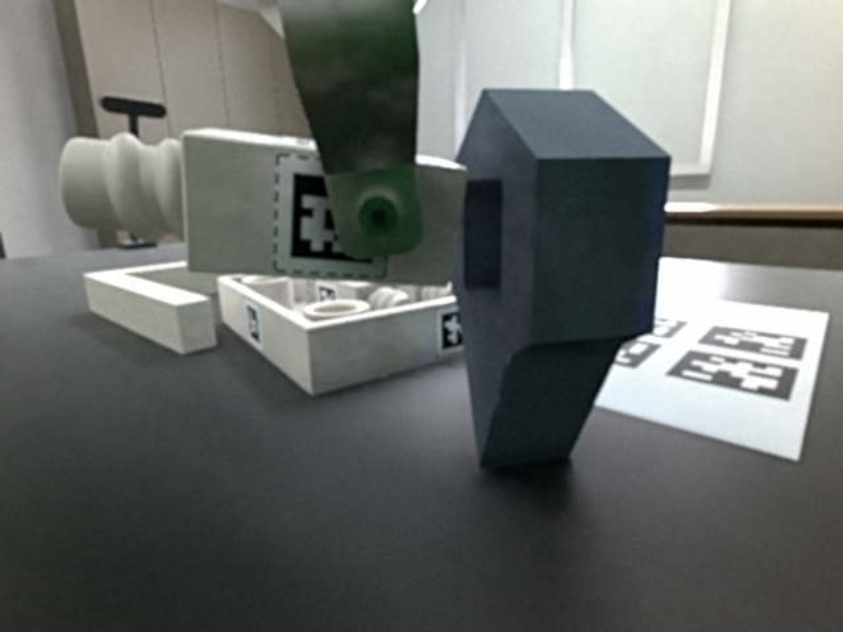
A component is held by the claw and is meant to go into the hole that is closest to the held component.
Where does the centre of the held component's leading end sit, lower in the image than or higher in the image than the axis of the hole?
higher
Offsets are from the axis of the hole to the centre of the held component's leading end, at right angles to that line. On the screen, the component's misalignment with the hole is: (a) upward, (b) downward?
(a) upward
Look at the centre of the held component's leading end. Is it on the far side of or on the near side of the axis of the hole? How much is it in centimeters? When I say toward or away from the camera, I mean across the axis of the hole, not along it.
0.1 cm to the near side
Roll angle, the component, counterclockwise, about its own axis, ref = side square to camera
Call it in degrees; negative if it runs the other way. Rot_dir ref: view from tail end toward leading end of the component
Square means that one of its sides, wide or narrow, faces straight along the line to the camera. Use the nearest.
-10
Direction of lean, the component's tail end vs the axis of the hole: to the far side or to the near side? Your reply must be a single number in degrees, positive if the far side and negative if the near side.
-2
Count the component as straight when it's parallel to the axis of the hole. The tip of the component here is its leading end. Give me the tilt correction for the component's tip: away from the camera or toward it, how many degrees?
Toward the camera, 2°
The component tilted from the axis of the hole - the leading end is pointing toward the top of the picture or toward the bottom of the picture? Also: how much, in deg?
7° down
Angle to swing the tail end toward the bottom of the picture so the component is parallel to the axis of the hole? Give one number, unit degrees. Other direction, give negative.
+7
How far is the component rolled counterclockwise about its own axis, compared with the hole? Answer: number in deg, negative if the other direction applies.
-8
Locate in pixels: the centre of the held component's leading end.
(443, 219)
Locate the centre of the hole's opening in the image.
(480, 240)
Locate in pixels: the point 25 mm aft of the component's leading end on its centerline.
(352, 210)
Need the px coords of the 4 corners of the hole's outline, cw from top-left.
(463, 180), (503, 176), (500, 313), (463, 288)
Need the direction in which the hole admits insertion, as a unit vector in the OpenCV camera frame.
[0.98, -0.07, 0.19]
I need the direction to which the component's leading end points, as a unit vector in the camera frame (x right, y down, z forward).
[0.97, 0.05, 0.25]
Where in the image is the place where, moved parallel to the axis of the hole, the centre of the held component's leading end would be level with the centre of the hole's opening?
(480, 218)
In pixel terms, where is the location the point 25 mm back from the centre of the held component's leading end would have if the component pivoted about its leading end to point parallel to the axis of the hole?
(352, 223)
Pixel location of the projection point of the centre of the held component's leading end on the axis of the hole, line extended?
(443, 242)
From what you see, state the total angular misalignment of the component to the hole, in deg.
8
